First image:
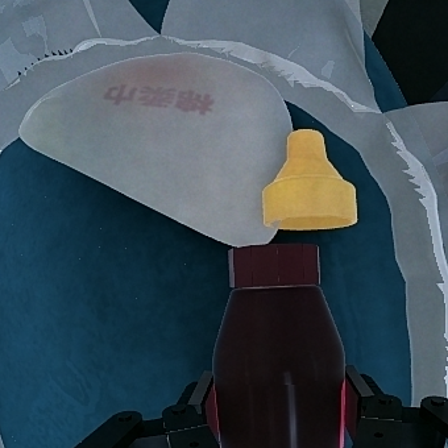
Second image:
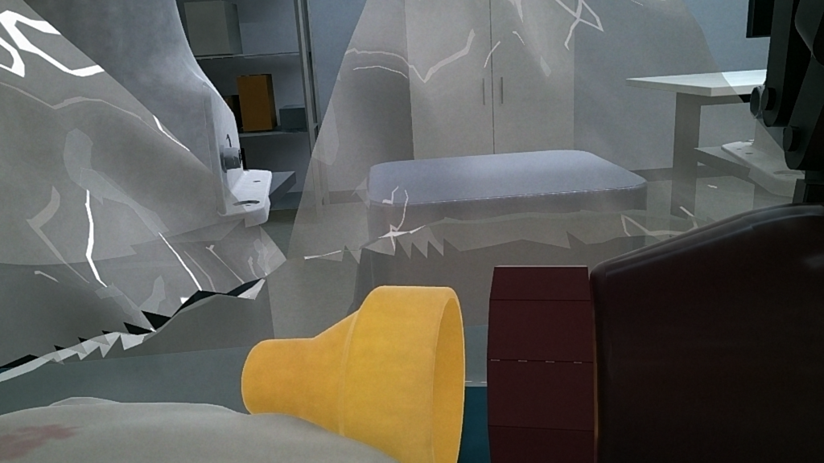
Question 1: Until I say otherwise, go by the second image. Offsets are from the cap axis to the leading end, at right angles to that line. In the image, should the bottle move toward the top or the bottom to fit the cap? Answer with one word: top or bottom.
bottom

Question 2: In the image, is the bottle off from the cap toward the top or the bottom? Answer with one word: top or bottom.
top

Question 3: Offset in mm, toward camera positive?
22.6 mm

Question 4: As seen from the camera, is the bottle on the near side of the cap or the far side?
near
